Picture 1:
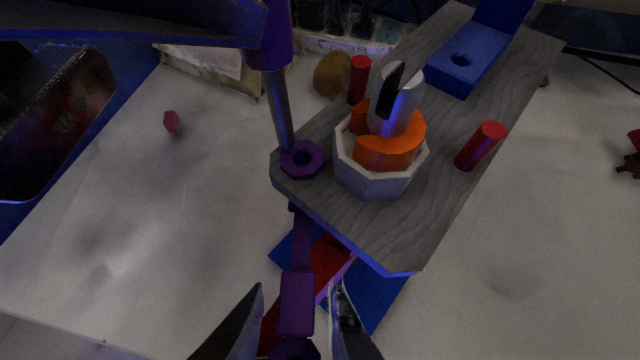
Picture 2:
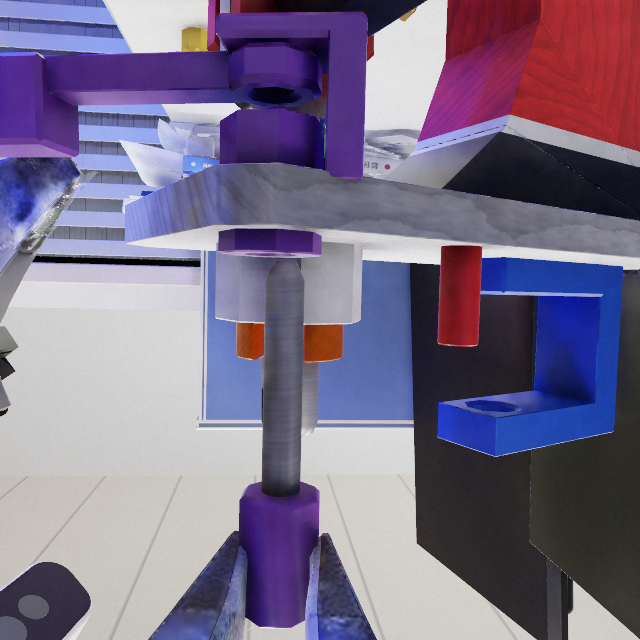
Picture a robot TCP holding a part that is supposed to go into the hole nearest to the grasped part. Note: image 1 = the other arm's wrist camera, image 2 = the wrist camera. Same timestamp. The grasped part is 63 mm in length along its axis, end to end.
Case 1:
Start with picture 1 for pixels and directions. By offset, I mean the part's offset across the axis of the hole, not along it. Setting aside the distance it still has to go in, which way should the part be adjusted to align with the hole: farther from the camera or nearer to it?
Nearer

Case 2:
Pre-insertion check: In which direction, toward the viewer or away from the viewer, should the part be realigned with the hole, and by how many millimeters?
Toward the viewer, 5.0 mm

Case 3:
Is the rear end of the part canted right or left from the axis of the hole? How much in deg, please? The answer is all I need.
Left, 1 degree

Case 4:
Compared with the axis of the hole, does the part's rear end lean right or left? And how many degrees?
Left, 1 degree

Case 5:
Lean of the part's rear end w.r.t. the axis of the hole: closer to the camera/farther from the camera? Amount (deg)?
Farther, 1 degree

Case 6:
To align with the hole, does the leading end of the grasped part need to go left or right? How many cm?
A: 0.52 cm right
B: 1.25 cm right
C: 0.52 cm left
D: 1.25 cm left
A

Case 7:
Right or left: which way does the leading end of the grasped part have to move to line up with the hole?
Right
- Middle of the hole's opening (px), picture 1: (301, 156)
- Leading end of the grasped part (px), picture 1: (287, 146)
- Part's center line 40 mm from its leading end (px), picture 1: (270, 61)
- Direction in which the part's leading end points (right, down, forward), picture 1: [0.02, 0.50, 0.86]
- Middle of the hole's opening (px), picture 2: (270, 254)
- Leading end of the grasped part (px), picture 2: (285, 260)
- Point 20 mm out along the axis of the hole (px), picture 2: (268, 360)
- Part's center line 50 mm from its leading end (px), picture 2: (279, 537)
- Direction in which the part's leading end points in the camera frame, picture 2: [0.02, -1.00, -0.04]
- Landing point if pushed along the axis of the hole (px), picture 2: (285, 253)
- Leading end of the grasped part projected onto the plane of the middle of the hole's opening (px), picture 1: (288, 148)
